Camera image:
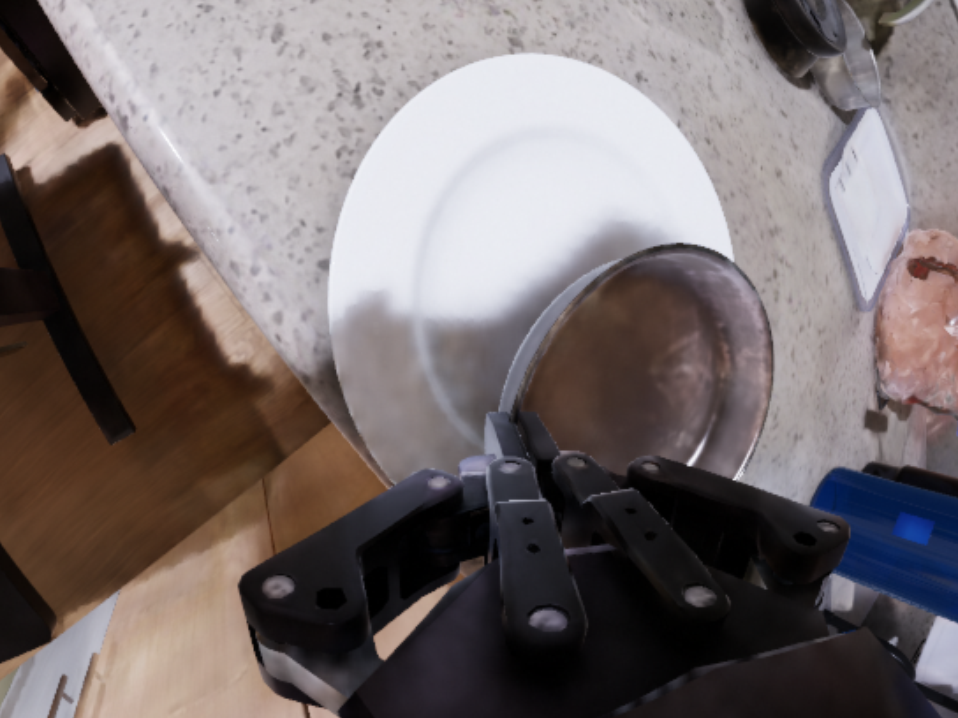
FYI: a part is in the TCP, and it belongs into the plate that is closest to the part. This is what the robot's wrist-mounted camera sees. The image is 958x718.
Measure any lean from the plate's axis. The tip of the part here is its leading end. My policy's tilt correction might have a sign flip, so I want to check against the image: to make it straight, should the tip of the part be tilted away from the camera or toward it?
The tip should be tilted toward the camera.

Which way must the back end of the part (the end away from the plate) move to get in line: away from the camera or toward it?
Away from the camera

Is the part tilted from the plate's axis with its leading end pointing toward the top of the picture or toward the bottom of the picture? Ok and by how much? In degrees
9° up

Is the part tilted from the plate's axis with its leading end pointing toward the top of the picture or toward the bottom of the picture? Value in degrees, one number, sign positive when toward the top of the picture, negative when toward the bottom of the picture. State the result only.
9

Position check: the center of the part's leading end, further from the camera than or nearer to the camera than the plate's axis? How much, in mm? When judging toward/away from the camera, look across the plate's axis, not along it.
11.0 mm further

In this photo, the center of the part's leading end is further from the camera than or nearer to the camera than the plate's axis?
Further

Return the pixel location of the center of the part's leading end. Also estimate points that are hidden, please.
[624, 403]

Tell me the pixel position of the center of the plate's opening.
[589, 302]

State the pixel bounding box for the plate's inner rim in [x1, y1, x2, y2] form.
[344, 64, 730, 535]

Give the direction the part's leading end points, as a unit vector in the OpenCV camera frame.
[-0.21, -0.23, 0.95]

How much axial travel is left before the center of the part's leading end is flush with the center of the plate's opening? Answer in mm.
20.2 mm

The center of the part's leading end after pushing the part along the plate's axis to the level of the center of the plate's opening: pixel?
[594, 394]
